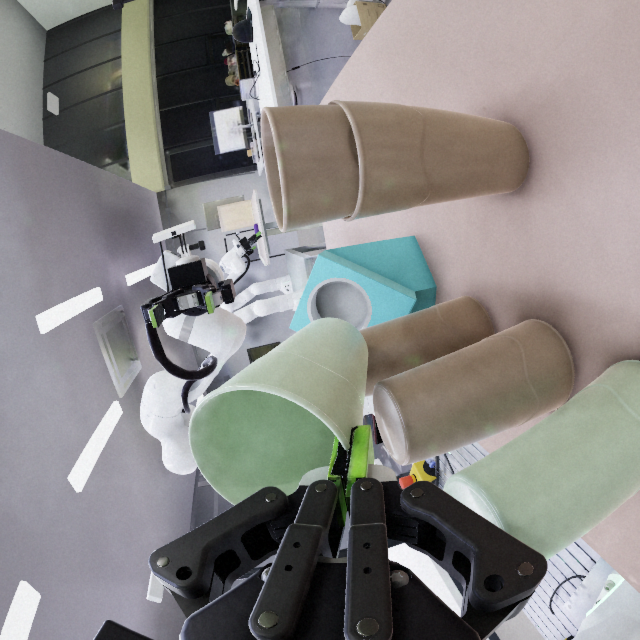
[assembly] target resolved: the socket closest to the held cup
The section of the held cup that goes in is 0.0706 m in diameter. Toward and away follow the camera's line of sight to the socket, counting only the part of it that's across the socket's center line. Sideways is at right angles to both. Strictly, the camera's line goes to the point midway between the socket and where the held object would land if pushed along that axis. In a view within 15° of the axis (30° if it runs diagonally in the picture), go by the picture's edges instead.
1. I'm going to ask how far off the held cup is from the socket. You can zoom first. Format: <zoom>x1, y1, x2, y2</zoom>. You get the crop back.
<zoom>150, 200, 490, 540</zoom>
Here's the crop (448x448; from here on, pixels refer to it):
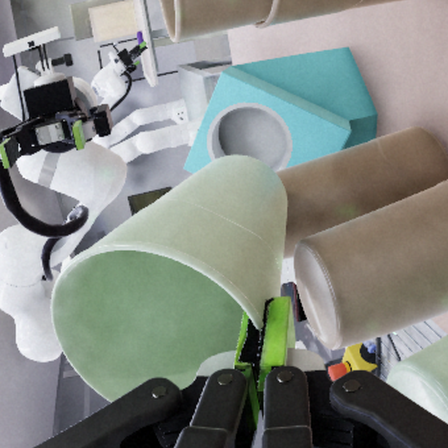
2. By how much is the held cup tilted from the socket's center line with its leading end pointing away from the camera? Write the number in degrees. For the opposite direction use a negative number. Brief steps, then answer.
Leading end at (239, 200)
50 mm back along its center line: (222, 230)
If it were straight, that would be at (223, 236)
The difference has a component of 4.0 px nearer to the camera
At about 1.45 px/mm, that's 4.0 / 1.45 = 2.8 mm
Its rear end leans asin(2.8 / 50) = 3° that way, so its leading end points further from the camera
Answer: 3
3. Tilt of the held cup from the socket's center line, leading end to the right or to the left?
right
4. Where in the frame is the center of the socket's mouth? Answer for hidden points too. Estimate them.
(248, 144)
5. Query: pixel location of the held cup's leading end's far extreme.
(220, 238)
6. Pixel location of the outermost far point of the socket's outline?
(233, 176)
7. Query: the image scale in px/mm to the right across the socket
1.1
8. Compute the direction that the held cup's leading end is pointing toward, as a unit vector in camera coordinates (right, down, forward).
[0.23, -0.26, 0.94]
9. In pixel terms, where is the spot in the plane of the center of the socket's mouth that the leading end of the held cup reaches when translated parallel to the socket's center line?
(262, 148)
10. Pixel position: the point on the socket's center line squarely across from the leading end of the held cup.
(221, 195)
